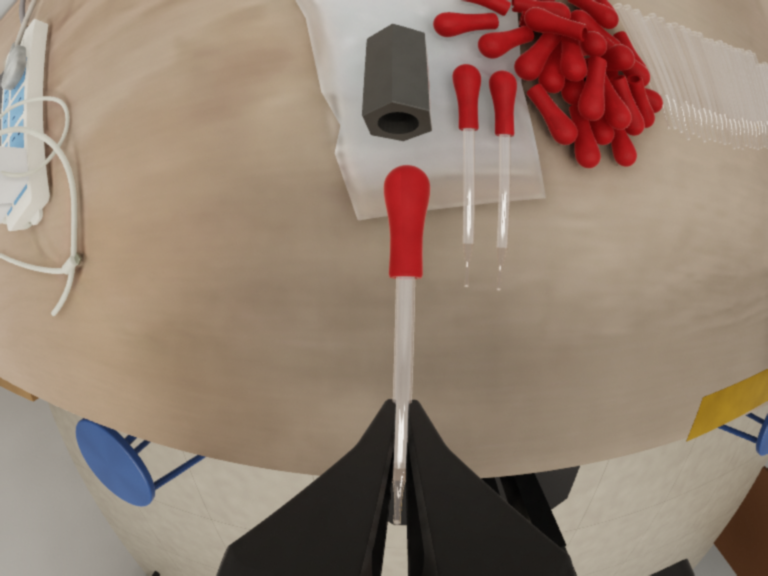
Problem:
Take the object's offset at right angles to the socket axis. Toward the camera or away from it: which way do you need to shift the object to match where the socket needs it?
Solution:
Away

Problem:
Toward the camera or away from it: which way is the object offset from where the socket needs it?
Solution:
Toward

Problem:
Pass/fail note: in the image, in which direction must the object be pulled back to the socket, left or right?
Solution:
Left
